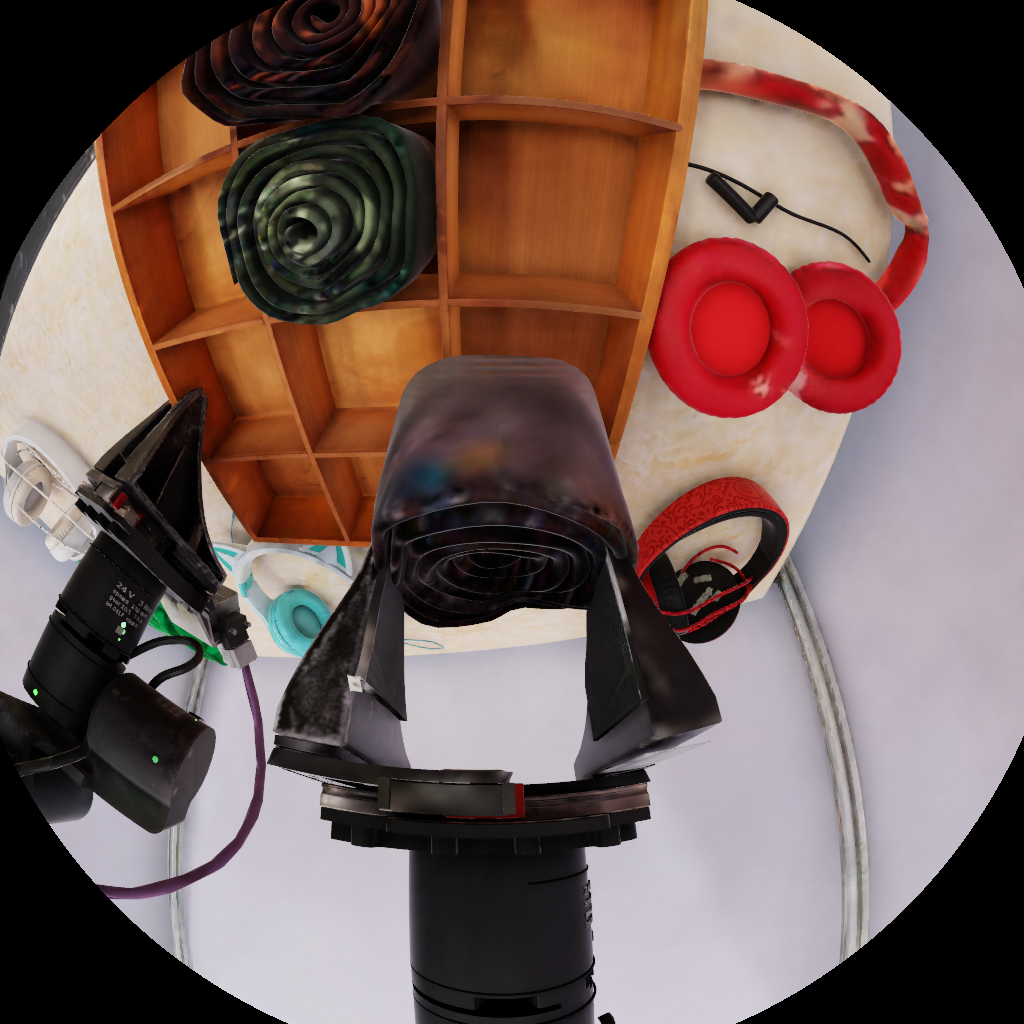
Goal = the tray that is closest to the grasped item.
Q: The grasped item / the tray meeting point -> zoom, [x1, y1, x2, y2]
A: [220, 190, 670, 640]
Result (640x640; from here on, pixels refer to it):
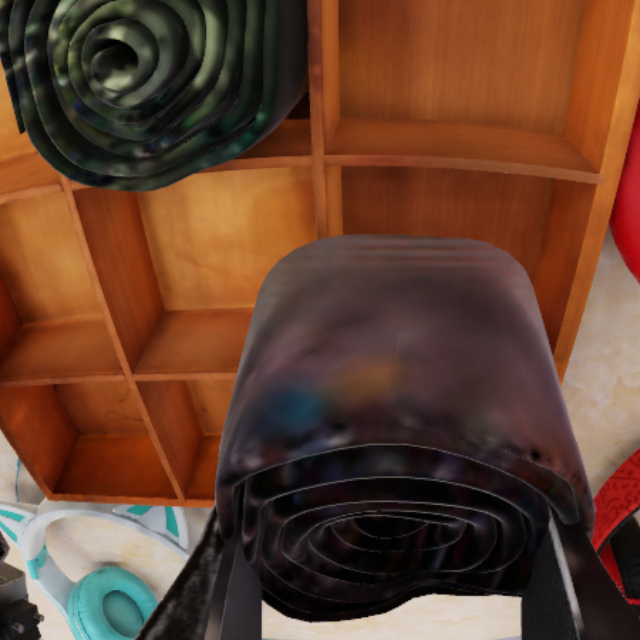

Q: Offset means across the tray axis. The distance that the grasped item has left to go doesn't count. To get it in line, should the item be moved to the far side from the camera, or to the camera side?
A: To the camera side, 6.0 mm.

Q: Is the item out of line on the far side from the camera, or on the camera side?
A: On the far side from the camera, 6.0 mm.

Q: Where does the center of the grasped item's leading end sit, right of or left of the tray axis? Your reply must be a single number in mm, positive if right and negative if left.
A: -20.0

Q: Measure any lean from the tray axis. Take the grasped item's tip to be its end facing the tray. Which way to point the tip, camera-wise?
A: Away from the camera.
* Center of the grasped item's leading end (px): (394, 348)
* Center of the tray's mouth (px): (453, 283)
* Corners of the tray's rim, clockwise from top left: (324, 165), (598, 183), (546, 379), (334, 373)
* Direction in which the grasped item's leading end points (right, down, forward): [-0.03, -0.82, 0.57]
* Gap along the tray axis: 25.2 mm
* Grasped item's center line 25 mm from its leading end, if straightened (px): (394, 406)
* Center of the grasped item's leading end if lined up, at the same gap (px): (460, 328)
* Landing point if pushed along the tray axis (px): (394, 302)
